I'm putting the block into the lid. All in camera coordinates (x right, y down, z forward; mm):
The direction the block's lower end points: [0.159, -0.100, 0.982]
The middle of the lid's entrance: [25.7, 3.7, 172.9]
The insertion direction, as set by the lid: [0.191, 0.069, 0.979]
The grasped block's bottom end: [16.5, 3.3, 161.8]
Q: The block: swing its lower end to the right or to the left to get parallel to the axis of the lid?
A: right
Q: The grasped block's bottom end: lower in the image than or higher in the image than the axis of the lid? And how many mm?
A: 0 mm
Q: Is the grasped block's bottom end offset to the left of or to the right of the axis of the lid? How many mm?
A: 7 mm left
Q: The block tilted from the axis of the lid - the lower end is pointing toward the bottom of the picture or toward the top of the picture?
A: up
